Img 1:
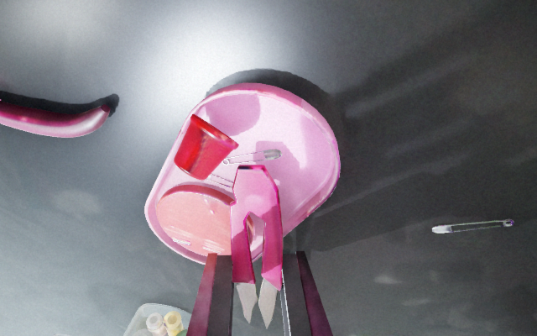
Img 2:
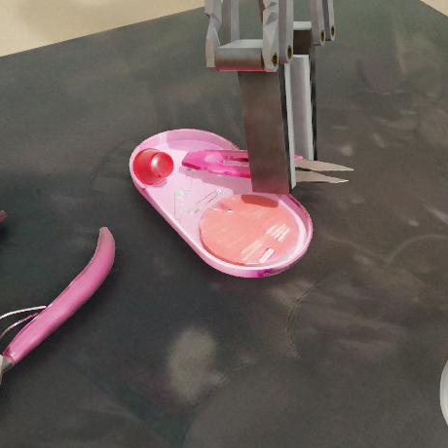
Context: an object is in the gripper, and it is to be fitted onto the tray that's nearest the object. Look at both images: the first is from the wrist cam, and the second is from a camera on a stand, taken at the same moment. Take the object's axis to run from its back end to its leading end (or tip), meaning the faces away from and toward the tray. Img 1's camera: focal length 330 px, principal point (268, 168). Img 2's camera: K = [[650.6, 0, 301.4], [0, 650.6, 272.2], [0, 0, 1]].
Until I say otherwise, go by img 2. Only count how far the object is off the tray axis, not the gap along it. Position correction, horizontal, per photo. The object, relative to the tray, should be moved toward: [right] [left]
Left

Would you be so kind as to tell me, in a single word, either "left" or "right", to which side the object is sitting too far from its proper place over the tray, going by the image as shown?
right

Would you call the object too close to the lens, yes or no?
No

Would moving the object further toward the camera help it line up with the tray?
Yes

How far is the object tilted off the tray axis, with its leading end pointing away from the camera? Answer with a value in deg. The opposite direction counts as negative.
-7

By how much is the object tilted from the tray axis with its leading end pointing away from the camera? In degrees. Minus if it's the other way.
-7

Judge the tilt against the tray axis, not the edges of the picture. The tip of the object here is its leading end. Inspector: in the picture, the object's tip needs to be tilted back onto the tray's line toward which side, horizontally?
Left

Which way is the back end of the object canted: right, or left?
It's canted left.
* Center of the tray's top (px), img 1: (226, 202)
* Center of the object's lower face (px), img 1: (258, 255)
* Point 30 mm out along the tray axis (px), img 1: (202, 256)
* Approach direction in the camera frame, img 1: [0.23, -0.64, 0.74]
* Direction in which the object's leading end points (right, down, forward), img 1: [0.18, -0.47, 0.87]
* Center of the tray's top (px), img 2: (218, 192)
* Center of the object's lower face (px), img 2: (265, 168)
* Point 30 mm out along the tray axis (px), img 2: (219, 148)
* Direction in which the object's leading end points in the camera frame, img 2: [0.08, 0.75, 0.66]
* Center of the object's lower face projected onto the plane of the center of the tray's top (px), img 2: (263, 184)
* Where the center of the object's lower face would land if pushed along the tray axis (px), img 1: (264, 235)

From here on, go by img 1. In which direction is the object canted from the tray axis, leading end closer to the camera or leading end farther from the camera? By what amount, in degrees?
Farther, 13°

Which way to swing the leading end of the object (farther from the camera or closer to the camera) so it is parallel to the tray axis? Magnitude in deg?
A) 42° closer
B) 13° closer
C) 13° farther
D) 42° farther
B
